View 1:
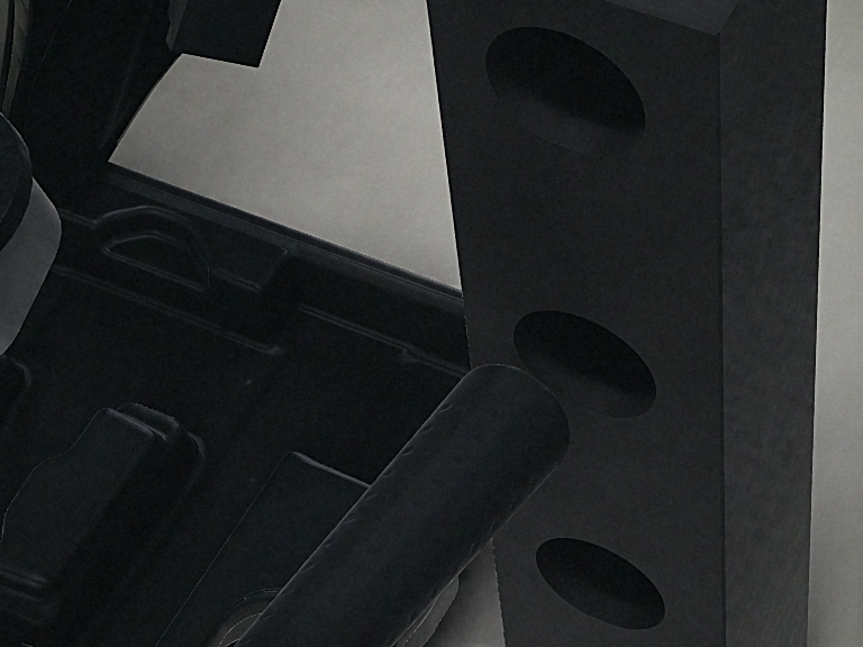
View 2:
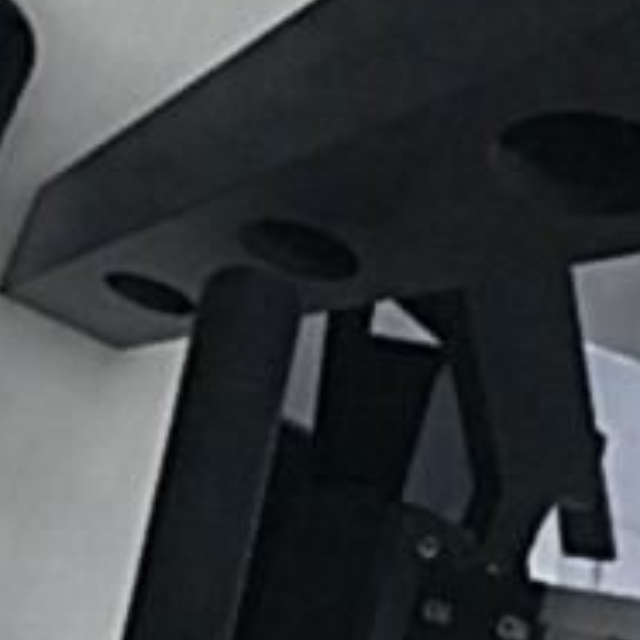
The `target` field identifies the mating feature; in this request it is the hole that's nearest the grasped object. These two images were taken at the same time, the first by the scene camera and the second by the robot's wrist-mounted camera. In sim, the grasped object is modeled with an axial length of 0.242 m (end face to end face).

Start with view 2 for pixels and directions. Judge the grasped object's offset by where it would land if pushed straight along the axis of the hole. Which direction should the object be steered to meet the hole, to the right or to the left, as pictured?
It should be steered to the right.
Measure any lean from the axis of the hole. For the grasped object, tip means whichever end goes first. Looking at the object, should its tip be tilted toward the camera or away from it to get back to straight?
toward
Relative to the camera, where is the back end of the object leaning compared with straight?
Toward the camera
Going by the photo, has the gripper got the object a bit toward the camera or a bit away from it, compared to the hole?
A bit toward the camera, 2.0 mm.
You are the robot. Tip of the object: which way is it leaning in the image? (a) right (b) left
b
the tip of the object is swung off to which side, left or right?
left
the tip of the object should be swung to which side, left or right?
right
